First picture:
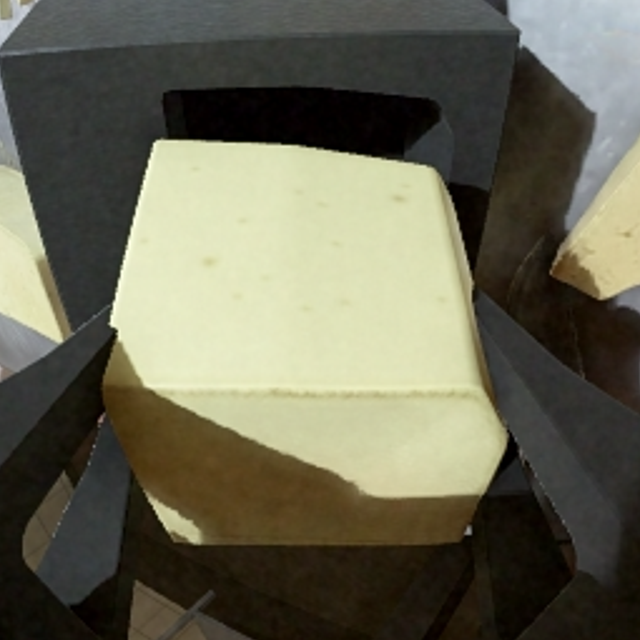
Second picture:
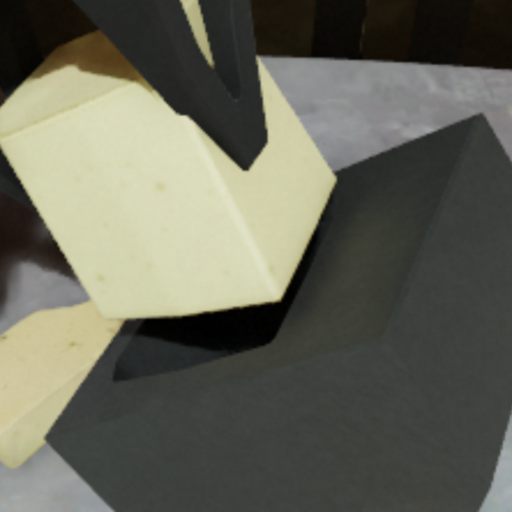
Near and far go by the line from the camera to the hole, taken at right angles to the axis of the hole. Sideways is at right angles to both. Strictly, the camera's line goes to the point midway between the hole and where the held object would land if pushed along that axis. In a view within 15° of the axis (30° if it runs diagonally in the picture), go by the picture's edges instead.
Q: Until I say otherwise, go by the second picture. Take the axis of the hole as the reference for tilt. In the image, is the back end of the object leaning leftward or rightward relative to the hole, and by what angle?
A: Rightward, 6°
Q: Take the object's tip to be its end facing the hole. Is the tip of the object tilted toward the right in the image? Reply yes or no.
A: no
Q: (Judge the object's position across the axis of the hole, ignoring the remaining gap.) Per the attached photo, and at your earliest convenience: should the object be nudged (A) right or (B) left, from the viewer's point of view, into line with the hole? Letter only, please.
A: B
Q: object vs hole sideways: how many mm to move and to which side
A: 7.4 mm, left
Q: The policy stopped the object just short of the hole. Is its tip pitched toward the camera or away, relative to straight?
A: Its tip is pitched away from the camera.
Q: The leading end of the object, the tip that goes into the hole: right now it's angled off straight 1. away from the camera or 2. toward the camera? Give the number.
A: 1
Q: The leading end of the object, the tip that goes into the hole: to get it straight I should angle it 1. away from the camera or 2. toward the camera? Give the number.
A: 2
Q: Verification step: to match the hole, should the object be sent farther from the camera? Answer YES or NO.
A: NO
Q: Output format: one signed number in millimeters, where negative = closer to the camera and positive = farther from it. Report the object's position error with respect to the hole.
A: 3.5
